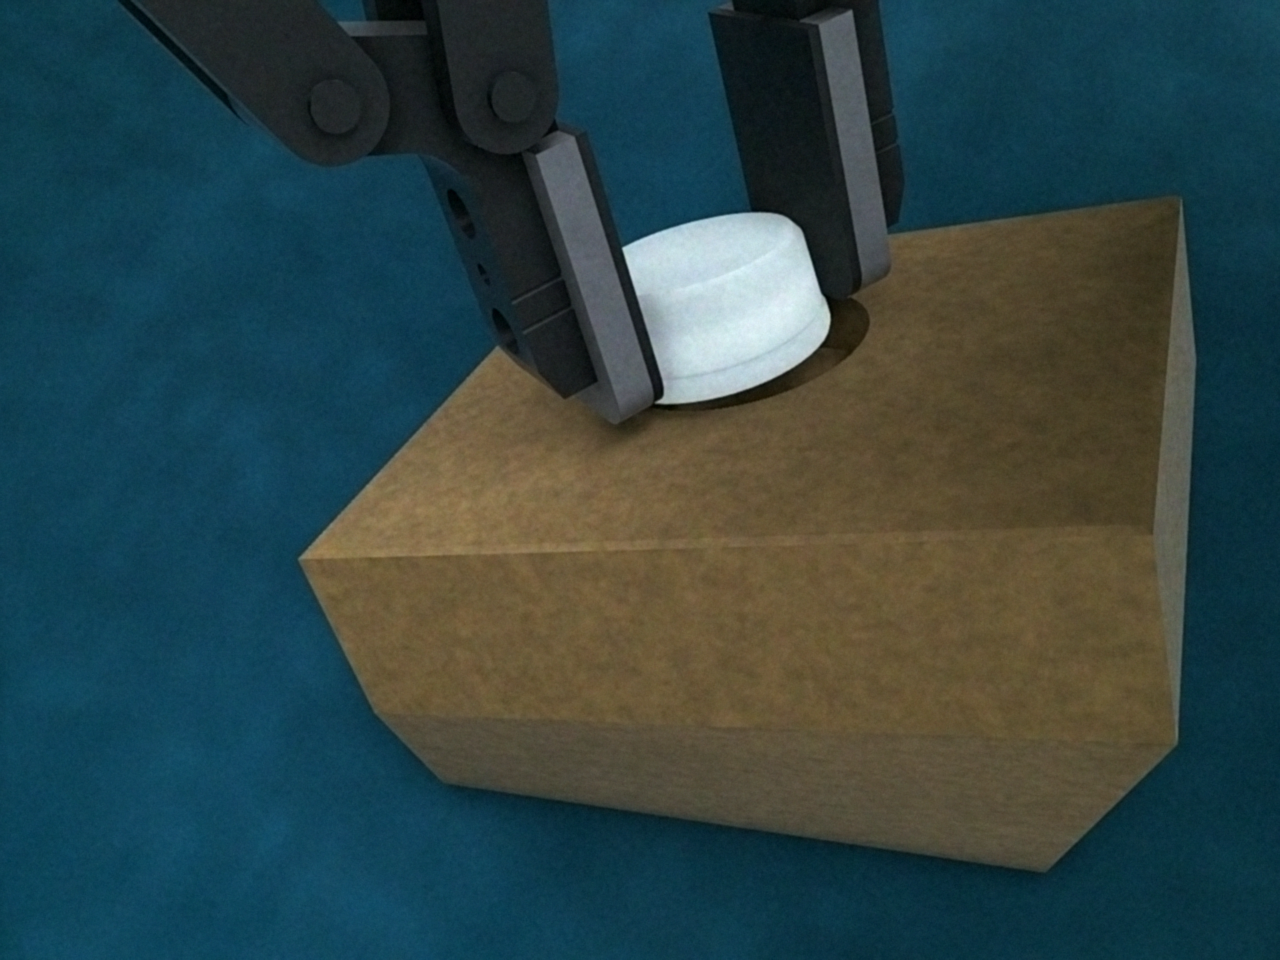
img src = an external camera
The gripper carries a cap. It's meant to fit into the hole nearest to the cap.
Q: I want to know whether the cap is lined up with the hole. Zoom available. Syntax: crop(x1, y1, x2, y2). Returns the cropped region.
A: crop(440, 80, 1000, 640)
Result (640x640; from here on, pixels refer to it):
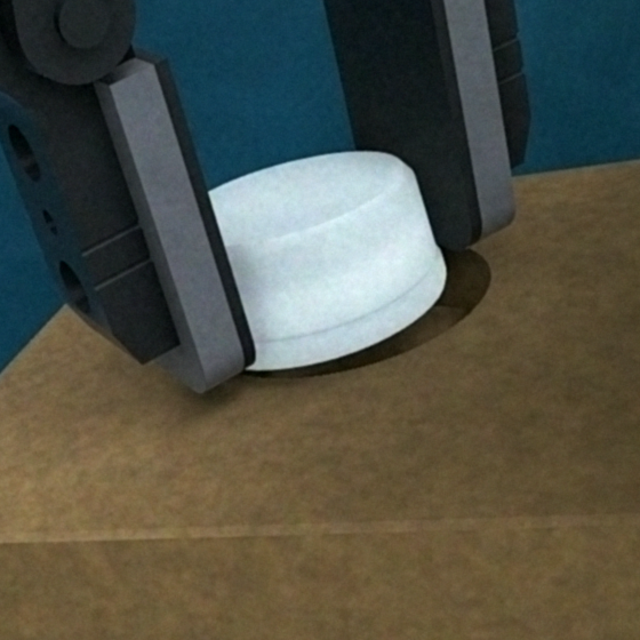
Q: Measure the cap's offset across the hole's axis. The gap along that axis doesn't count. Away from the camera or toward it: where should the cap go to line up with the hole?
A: Away from it
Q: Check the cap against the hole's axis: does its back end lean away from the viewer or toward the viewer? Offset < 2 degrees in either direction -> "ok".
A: ok
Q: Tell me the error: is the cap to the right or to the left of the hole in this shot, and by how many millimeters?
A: To the left, 3 millimeters
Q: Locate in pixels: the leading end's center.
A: [322, 310]
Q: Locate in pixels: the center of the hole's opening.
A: [346, 304]
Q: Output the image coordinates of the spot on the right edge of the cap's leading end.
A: [446, 272]
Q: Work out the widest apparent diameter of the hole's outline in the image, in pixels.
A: 292 px
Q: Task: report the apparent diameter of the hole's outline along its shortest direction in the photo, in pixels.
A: 118 px
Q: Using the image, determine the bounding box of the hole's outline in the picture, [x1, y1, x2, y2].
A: [208, 239, 491, 378]
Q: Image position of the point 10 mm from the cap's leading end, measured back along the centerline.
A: [299, 236]
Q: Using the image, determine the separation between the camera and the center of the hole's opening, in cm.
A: 18.4 cm
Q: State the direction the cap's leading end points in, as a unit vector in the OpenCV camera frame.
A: [0.30, 0.83, 0.47]
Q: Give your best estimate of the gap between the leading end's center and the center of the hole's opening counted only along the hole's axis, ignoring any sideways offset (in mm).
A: 2 mm
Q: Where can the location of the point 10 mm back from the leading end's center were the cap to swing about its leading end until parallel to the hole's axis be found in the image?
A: [301, 235]
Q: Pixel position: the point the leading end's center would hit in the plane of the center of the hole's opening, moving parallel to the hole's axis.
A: [325, 321]
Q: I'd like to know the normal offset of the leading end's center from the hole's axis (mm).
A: 4 mm
